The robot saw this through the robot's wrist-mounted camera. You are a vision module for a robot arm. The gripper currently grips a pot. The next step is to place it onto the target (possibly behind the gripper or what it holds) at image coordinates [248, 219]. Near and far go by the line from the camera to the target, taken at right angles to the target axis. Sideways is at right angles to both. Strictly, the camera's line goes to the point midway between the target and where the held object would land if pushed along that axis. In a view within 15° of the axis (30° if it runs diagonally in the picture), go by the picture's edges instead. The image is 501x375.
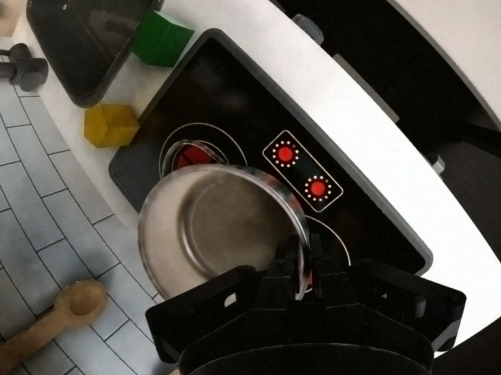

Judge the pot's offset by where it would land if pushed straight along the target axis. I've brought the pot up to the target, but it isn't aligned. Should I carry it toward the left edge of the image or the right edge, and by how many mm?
The left edge, 2 mm
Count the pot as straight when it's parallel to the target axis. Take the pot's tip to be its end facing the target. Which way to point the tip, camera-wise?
Toward the camera.
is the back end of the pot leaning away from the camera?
no
